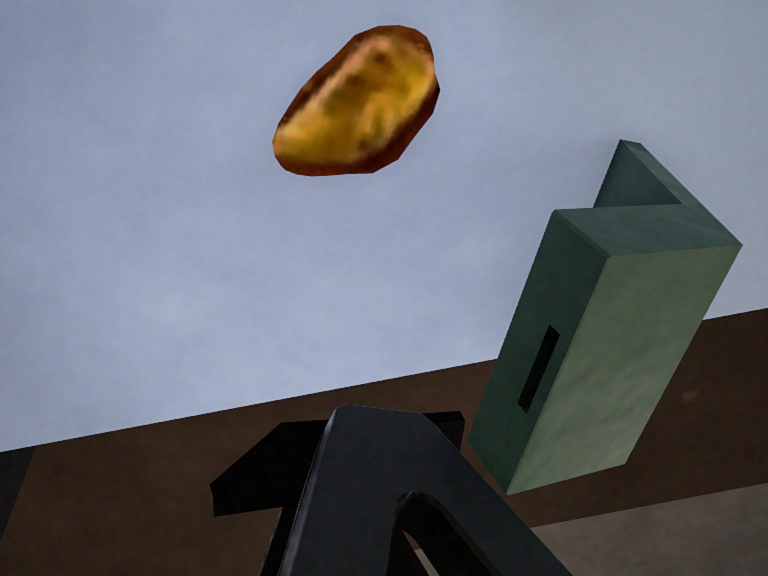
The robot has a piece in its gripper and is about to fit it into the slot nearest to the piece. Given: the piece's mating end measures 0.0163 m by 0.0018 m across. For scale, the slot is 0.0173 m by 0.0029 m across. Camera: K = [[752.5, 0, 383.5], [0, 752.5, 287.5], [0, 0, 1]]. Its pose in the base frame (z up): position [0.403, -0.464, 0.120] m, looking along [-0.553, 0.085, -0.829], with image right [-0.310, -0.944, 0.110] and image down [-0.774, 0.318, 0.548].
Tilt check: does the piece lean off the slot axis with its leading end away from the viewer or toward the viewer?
toward
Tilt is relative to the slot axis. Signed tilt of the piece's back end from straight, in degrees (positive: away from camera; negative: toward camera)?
+2°
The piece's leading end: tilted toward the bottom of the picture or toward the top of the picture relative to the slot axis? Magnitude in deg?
1° down
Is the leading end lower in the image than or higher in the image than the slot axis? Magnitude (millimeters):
8.4 mm lower
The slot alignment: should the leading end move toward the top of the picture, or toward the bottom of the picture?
up
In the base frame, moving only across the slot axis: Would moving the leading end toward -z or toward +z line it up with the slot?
-z
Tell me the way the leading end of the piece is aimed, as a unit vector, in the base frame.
[-0.46, -0.83, -0.31]
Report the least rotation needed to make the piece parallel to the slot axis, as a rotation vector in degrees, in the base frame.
[2, -1, -1]
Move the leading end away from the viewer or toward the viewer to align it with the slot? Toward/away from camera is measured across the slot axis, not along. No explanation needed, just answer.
away
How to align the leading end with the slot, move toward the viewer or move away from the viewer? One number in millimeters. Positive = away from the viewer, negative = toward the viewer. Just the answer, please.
4.1
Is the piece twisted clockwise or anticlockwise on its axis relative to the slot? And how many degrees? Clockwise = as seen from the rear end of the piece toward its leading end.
8° clockwise
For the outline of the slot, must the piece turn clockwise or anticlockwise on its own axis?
anticlockwise
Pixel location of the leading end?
(462, 439)
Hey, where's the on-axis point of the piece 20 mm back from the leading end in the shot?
(338, 464)
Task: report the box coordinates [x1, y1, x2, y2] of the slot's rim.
[517, 324, 560, 414]
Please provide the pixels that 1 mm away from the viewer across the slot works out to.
3.8
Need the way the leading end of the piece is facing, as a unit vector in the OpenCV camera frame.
[0.89, -0.08, 0.44]
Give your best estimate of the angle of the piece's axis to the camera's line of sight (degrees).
60
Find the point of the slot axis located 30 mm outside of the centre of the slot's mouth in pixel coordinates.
(381, 397)
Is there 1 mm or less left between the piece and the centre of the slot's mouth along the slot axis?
no
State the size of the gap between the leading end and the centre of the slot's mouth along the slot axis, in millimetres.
20.2
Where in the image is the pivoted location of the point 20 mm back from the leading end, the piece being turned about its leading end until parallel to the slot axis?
(341, 466)
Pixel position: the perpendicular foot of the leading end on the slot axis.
(436, 387)
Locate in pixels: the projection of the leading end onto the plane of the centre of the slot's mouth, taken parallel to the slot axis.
(565, 417)
